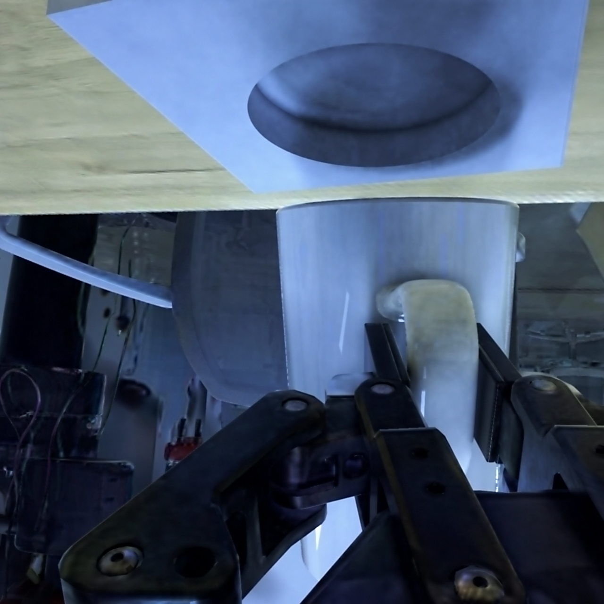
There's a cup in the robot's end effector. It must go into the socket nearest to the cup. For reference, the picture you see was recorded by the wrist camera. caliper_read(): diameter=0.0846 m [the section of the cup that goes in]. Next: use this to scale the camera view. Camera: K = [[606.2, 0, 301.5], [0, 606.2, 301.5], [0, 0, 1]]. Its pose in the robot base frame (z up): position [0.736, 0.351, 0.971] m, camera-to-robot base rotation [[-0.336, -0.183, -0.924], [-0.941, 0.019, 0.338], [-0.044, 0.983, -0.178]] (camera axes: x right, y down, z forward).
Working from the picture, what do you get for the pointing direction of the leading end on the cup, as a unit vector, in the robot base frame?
[0.25, -0.03, -0.97]
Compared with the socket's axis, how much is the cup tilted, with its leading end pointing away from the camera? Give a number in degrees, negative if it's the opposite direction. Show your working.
If it were straight, the cup would be seen about 71° from end-on
It's seen about 85° from end-on
Its tail end leans 85 - 71 = 14° farther from the camera, so its leading end points closer to the camera
So: -14
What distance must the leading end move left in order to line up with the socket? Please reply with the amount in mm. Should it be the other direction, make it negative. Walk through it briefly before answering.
Leading end at [394, 208], socket at [371, 117]
Gap along the axis ≈ 28.1 mm
Pushed straight in, it lands at [395, 134]
Its miss has a component of 24.8 px right
Scale that way ≈ 2.85 px/mm
Offset = 24.8 / 2.85 = 8.7 mm
So: 8.7
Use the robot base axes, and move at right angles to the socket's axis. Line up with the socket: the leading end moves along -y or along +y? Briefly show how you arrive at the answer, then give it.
Move right ≈ -8.7 mm, along [-0.22, -0.98, 0.00]
Move farther from the camera ≈ -13.2 mm, along [-0.98, 0.22, 0.00]
y: -8.7 × -0.98 + -13.2 × 0.22 = 5.6 mm
So: +y
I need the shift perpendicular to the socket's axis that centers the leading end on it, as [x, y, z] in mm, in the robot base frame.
[14.8, 5.6, 0.0]
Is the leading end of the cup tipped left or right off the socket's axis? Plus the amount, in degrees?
left, 1 degree
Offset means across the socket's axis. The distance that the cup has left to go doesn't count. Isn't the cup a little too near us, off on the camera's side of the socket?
No
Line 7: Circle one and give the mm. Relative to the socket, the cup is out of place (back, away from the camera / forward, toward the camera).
Back, away from the camera, 13.2 mm
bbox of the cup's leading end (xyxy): [276, 195, 518, 217]
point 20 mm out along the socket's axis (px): [369, 172]
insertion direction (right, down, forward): [0.04, -0.98, 0.18]
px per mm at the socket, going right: 2.9
